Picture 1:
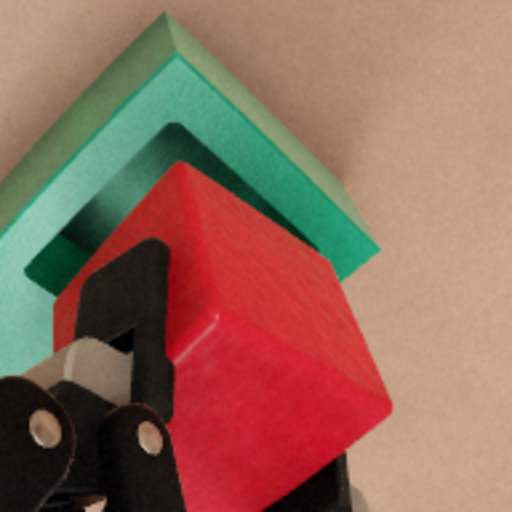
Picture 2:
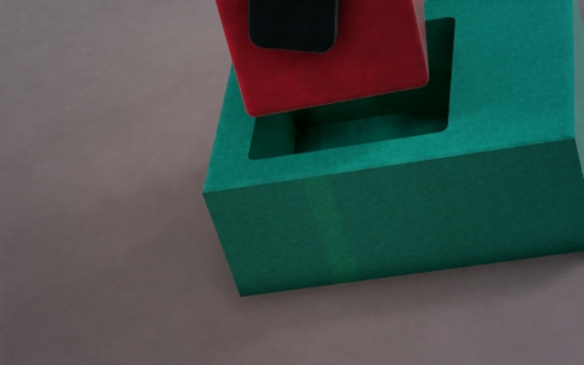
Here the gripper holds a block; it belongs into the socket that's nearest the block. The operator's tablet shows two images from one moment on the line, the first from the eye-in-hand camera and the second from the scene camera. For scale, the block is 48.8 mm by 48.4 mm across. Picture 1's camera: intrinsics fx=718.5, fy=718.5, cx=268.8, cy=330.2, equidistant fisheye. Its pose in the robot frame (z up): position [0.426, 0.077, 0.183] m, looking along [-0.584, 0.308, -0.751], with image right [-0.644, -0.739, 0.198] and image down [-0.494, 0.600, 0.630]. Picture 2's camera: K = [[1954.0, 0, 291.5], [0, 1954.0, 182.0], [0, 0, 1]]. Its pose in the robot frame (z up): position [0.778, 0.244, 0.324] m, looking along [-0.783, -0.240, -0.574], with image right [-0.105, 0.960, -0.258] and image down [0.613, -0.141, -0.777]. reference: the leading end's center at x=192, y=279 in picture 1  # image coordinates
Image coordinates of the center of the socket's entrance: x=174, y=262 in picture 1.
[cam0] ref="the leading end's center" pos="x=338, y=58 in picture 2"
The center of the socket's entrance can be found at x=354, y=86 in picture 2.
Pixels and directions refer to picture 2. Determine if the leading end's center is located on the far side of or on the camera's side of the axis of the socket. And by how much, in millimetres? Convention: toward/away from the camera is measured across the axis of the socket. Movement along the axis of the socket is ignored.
Far side, 2.9 mm
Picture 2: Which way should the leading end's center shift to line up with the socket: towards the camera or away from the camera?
Towards
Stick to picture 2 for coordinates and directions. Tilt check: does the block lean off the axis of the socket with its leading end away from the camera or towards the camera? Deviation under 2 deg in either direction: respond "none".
Towards
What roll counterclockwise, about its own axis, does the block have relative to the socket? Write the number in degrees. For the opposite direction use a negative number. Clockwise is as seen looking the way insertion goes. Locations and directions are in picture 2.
6
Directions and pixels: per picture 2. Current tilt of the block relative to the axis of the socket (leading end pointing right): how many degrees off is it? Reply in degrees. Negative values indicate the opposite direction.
-3
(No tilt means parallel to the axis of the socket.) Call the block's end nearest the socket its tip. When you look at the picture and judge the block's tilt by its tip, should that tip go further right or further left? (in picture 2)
The tip should go further right.
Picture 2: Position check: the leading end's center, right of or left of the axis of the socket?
Left
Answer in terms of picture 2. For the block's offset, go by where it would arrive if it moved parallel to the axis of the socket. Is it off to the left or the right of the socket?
left
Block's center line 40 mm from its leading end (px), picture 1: x=219, y=407
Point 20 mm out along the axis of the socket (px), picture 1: x=183, y=311
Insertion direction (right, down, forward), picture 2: [0.26, 0.78, 0.57]
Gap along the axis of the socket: 8.1 mm
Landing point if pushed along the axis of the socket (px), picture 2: x=346, y=82
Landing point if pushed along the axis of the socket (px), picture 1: x=188, y=260
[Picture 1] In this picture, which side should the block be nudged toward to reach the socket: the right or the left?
It should be nudged toward the left.
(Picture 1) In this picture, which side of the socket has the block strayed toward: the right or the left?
It has strayed toward the right.
